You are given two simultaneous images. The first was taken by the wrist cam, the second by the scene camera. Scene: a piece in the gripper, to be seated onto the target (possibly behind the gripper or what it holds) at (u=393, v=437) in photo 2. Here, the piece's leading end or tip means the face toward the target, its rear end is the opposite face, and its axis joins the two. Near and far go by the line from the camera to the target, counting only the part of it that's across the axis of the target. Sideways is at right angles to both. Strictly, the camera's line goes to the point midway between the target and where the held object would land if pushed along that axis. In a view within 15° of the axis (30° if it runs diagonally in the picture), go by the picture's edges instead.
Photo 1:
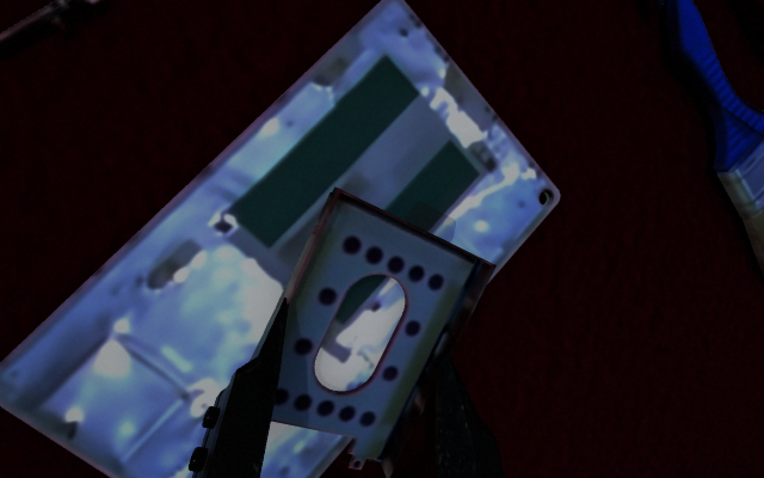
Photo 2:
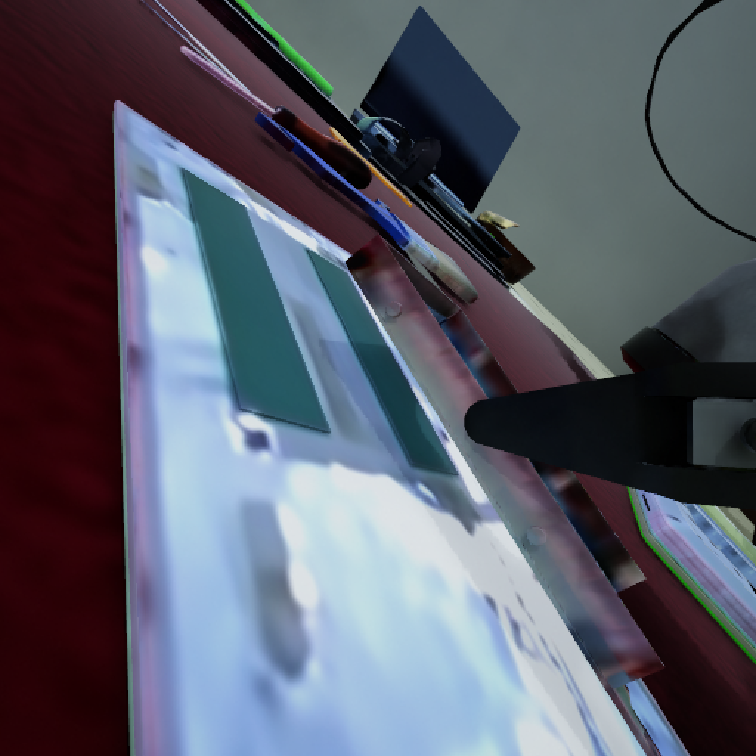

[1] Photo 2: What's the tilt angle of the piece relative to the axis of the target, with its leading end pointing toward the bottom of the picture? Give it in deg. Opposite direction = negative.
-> -7
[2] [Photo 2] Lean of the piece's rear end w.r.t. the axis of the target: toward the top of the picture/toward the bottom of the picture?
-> Down
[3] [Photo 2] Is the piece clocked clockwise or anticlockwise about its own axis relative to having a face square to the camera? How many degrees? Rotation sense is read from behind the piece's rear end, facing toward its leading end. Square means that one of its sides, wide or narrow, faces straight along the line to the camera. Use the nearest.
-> 1° clockwise
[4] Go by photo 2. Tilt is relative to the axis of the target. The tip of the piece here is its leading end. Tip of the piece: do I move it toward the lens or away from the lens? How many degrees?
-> Away from the lens, 6°
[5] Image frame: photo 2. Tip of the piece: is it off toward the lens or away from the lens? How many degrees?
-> Toward the lens, 6°
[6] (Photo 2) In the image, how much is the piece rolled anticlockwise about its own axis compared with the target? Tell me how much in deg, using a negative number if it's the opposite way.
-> +20
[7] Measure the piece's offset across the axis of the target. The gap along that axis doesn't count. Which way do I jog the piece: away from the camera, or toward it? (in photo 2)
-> toward
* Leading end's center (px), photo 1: [356, 345]
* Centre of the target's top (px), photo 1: [318, 277]
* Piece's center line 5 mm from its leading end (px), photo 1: [359, 351]
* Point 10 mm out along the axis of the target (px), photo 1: [321, 281]
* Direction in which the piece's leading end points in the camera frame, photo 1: [-0.31, -0.21, 0.93]
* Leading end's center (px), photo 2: [504, 461]
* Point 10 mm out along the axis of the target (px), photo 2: [423, 411]
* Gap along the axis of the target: 10.8 mm
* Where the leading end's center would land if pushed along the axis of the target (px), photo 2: [473, 485]
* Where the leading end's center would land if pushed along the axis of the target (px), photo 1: [351, 336]
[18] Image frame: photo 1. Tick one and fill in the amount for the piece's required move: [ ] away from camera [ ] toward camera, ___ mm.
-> Toward camera, 29.8 mm
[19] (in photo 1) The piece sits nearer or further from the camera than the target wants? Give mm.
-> Further, 29.8 mm.
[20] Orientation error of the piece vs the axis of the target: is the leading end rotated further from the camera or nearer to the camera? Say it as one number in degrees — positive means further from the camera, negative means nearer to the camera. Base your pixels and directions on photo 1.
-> -9
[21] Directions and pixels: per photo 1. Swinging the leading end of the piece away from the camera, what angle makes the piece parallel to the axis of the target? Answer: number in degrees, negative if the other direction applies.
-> +9
